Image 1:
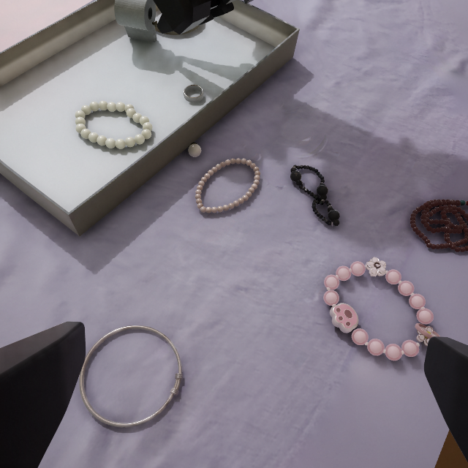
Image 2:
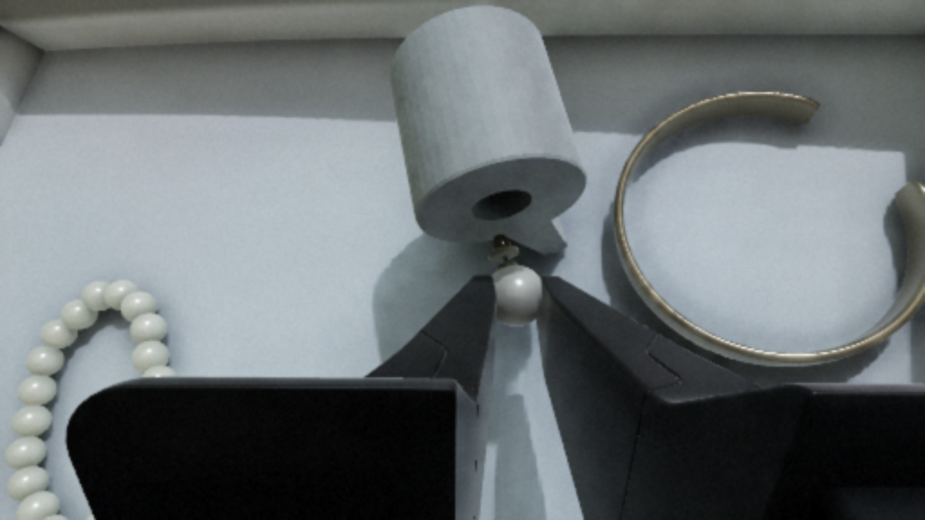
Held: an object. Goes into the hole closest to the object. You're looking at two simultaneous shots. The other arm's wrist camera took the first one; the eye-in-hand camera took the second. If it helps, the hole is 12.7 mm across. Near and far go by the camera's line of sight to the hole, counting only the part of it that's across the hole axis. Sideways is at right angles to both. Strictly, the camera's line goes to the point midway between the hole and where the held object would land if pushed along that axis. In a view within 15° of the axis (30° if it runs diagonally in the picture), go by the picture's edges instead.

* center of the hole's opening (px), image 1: (150,13)
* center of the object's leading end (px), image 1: (152,23)
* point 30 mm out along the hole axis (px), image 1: (175,18)
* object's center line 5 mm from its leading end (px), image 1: (156,24)
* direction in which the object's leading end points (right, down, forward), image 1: [-0.97, -0.25, 0.05]
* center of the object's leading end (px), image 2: (498,235)
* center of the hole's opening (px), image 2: (501,206)
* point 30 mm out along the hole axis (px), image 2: (538,349)
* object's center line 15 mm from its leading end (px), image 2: (516,300)
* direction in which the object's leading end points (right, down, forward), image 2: [-0.23, -0.93, 0.30]
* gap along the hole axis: 2.3 mm
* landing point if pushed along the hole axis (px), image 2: (496,226)
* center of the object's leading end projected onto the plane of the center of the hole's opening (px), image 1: (150,22)
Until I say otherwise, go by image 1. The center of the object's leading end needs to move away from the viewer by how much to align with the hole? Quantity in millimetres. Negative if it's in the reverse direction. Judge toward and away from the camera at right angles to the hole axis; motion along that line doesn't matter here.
-2.5
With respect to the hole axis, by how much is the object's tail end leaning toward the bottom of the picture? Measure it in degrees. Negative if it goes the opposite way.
+1.9
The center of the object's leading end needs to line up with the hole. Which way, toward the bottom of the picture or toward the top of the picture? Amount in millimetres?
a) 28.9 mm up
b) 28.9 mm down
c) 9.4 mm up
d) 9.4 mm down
c
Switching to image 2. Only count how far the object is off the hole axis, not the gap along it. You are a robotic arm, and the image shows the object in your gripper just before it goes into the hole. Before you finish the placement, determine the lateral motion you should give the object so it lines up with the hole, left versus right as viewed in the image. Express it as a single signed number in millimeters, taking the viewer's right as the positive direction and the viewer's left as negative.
+2.1 mm
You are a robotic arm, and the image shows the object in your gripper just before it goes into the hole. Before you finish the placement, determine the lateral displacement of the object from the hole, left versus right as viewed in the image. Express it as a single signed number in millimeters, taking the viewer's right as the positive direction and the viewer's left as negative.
-2.1 mm
